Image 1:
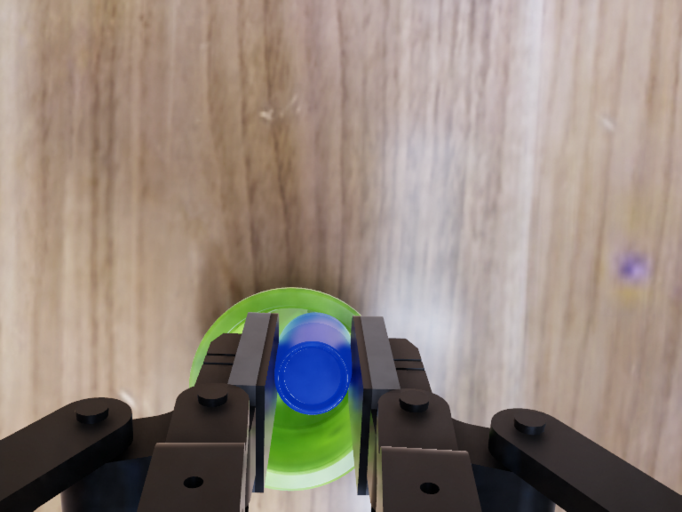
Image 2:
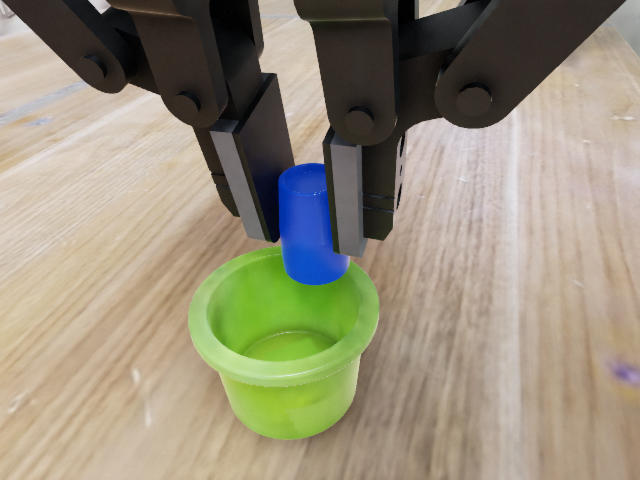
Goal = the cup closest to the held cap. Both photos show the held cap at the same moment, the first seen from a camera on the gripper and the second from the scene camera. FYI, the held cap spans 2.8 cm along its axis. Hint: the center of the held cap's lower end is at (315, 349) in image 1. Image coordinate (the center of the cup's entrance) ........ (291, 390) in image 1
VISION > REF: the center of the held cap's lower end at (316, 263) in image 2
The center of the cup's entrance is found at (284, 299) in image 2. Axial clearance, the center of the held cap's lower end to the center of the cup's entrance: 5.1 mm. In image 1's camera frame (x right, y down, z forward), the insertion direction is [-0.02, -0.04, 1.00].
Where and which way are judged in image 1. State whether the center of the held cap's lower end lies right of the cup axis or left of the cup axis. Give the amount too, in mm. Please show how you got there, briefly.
Leading end at (315, 349), cup at (291, 390)
Gap along the axis ≈ 5.1 mm
Pushed straight in, it lands at (315, 345)
Its miss has a component of 24.6 px right
Scale that way ≈ 3.97 px/mm
Offset = 24.6 / 3.97 = 6.2 mm
Answer: right, 6.2 mm
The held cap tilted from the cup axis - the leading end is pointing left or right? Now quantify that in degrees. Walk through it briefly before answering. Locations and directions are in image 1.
Leading end at (315, 349)
20 mm back along its center line: (313, 369)
If it were straight, that would be at (314, 364)
The difference has a component of 0.9 px left
At about 4.59 px/mm, that's 0.9 / 4.59 = 0.2 mm
Its rear end leans asin(0.2 / 20) = 1° that way, so its leading end points right
Answer: right, 1°
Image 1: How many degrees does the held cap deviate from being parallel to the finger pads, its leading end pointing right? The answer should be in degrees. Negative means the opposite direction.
1
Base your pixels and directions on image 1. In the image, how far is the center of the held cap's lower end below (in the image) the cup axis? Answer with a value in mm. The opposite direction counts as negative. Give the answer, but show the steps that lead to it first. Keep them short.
Leading end at (315, 349), cup at (291, 390)
Gap along the axis ≈ 5.1 mm
Pushed straight in, it lands at (315, 345)
Its miss has a component of 44.6 px up in the image
Scale that way ≈ 3.94 px/mm
Offset = 44.6 / 3.94 = 11.3 mm
Answer: -11.3
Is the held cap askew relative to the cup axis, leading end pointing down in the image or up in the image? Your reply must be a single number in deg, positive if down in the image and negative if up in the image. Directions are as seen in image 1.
-3
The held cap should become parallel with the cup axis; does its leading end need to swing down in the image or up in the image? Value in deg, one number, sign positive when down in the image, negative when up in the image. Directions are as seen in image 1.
3
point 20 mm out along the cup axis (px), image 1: (286, 410)
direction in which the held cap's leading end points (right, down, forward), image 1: [-0.01, -0.09, 1.00]
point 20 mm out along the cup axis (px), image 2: (278, 240)
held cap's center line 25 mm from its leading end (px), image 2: (310, 187)
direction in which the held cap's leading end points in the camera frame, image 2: [0.05, 0.79, 0.62]
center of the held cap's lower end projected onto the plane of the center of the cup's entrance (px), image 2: (317, 277)
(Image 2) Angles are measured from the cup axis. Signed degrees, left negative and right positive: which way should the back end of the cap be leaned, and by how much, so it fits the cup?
+2°
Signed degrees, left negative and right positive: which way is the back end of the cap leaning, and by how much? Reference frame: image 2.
-2°
